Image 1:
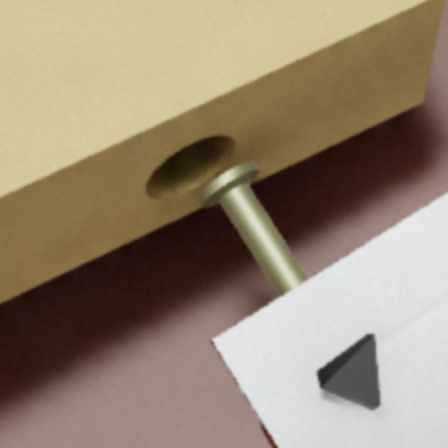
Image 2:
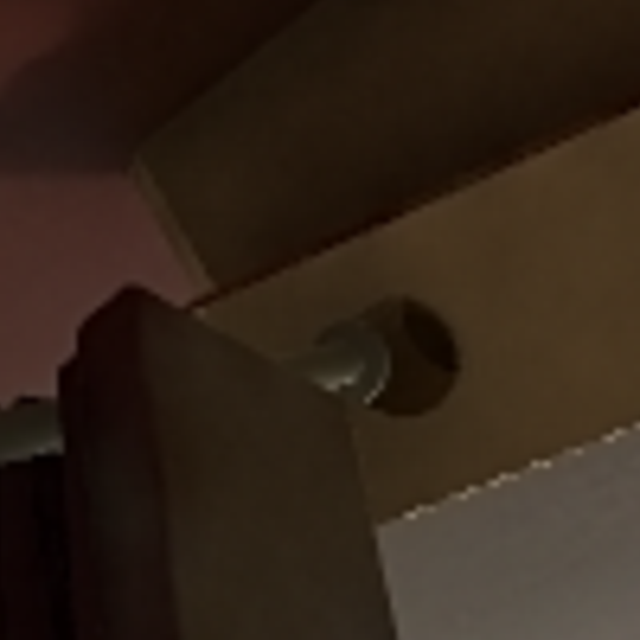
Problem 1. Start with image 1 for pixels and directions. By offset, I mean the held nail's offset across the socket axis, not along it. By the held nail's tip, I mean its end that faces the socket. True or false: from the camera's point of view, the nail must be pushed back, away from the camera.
False
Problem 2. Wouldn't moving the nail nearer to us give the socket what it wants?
Yes
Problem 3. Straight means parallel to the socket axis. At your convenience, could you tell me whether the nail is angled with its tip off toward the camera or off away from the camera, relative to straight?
Toward
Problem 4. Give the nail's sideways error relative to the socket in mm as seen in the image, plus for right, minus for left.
+2.0 mm
